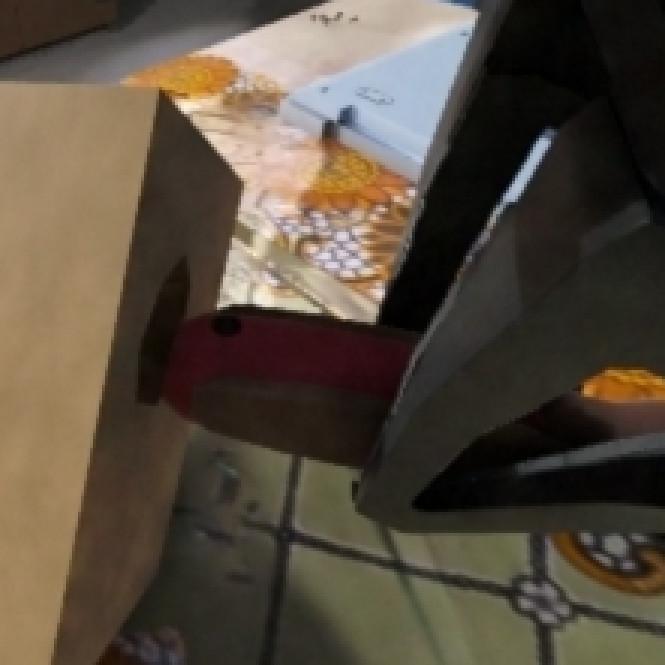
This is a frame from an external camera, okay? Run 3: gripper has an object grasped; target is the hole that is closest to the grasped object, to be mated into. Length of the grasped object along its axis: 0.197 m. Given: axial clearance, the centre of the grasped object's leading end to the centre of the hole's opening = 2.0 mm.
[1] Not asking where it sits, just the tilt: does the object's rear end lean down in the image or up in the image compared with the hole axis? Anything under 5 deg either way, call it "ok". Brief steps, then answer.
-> Leading end at (168, 361)
50 mm back along its center line: (432, 412)
If it were straight, that would be at (436, 421)
The difference has a component of 7.6 px up in the image
At about 5.39 px/mm, that's 7.6 / 5.39 = 1.4 mm
Its rear end leans asin(1.4 / 50) = 2° that way, so its leading end points down in the image
Final answer: ok
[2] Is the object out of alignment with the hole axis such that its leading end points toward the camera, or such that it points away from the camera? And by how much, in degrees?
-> 6 deg toward
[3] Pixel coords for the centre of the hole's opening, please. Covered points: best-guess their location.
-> (165, 336)
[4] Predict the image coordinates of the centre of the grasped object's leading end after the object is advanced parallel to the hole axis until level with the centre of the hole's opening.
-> (159, 359)
